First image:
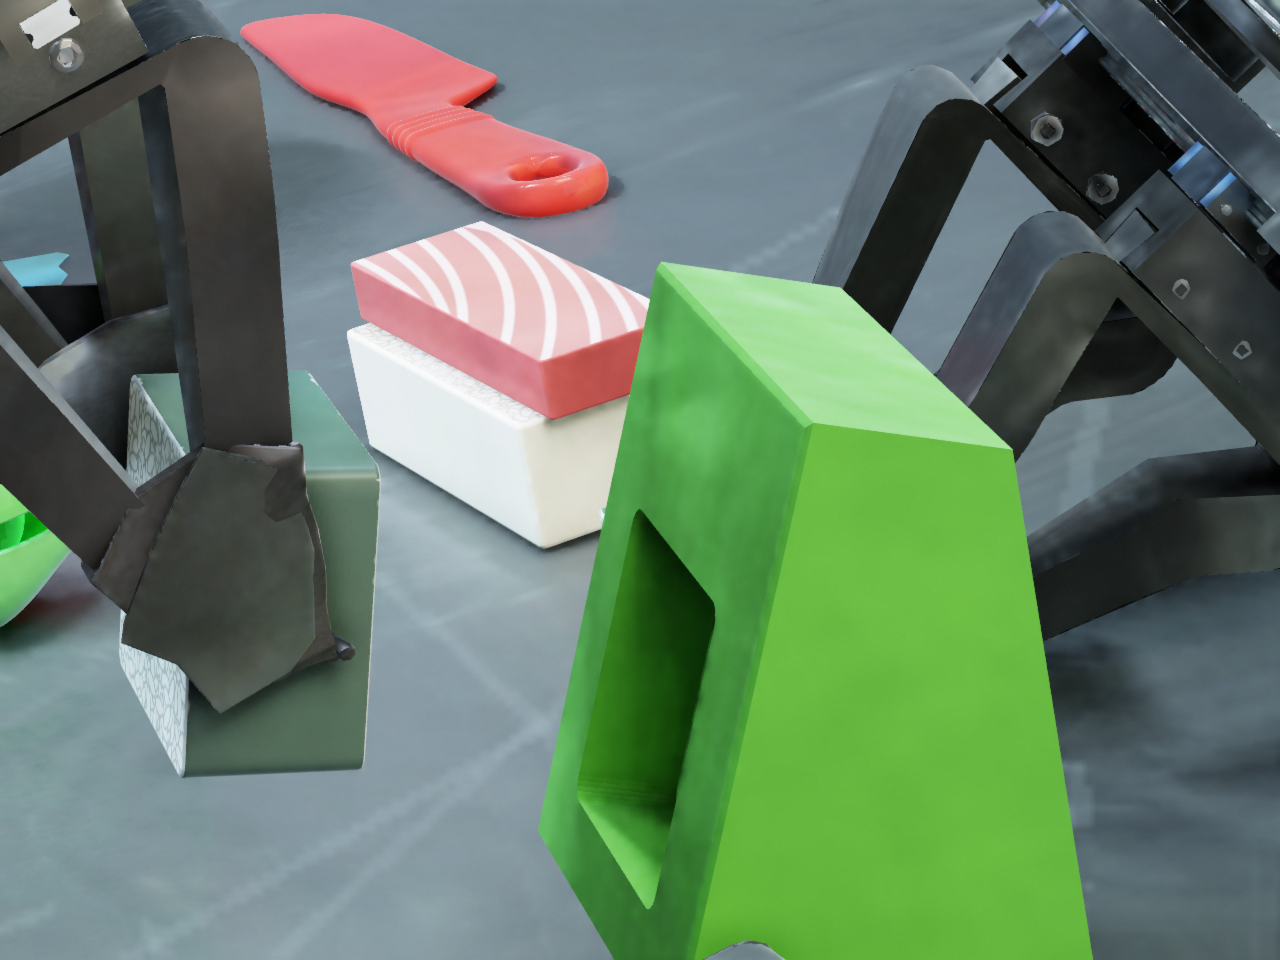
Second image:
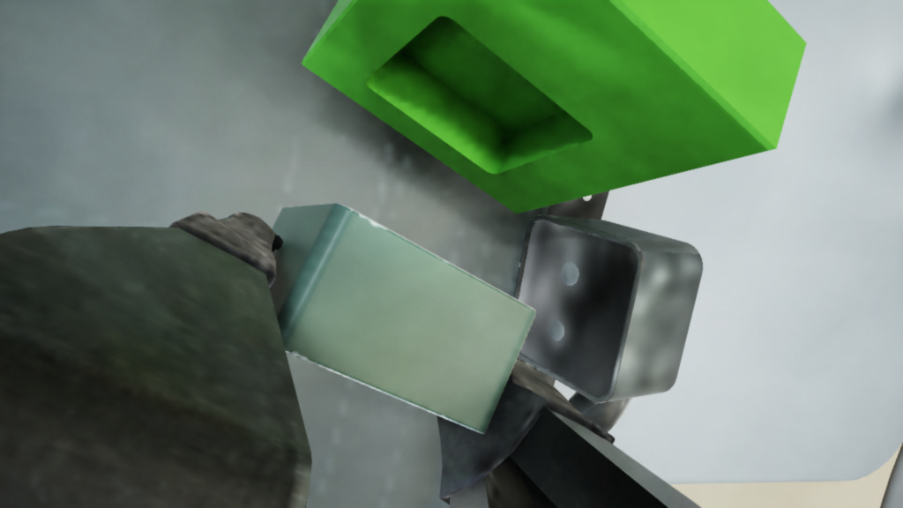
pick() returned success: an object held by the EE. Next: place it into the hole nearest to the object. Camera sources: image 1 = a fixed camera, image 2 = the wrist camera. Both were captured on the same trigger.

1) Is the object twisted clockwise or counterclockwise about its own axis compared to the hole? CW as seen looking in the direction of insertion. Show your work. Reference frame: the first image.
Across its leading end, its midline runs from (327, 714) to (344, 415)
Matched to the hole, that would run from (328, 716) to (343, 414)
So it's rolled about 2° clockwise
Answer: Clockwise

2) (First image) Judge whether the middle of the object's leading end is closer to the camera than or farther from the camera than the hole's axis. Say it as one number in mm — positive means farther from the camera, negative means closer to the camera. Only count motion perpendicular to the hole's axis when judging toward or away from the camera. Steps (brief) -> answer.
The first image: leading end at (336, 566), hole at (643, 704)
The second image: leading end at (402, 255), hole at (472, 108)
Let g be the gap along the axis, d the offset away from the first image's camera, and s the offset downward in the first image
s ≈ -11.8 mm
In the first image it looks 37.0 mm out along the axis: 0.96 g + 0.3 d = 37.0
In the second image it looks 0.0 mm across the axis (right is positive): -1.0 d - 0.04 s = 0.0
Solving: g = 38.4 mm, d = 0.5 mm
Answer: 0.5

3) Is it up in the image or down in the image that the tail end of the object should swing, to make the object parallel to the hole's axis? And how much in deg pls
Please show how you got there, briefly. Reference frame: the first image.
Leading end at (336, 566)
10 mm back along its center line: (251, 569)
If it were straight, that would be at (251, 556)
The difference has a component of 13.2 px down in the image
At about 8.73 px/mm, that's 13.2 / 8.73 = 1.5 mm
Its tail end leans asin(1.5 / 10) = 9° that way, so its leading end points up in the image
Answer: Up, 9 degrees

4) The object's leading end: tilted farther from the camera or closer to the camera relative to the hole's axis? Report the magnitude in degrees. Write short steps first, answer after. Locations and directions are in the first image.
If it were straight, the object would be seen about 77° from end-on
It's seen about 76° from end-on
Its tail end leans 77 - 76 = 1° closer to the camera, so its leading end points farther from the camera
Answer: Farther, 1 degree
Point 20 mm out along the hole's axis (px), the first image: (480, 686)
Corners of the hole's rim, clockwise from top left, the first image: (636, 503), (718, 608), (650, 916), (574, 794)
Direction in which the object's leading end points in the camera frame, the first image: [0.95, -0.03, 0.30]
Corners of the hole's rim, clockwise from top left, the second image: (362, 82), (443, 11), (598, 137), (492, 175)
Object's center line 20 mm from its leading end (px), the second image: (351, 362)
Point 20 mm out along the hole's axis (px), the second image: (433, 188)
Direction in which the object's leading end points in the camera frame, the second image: [0.41, -0.90, 0.16]
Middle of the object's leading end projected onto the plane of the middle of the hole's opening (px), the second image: (486, 79)
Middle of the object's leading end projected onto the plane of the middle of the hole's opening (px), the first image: (654, 605)
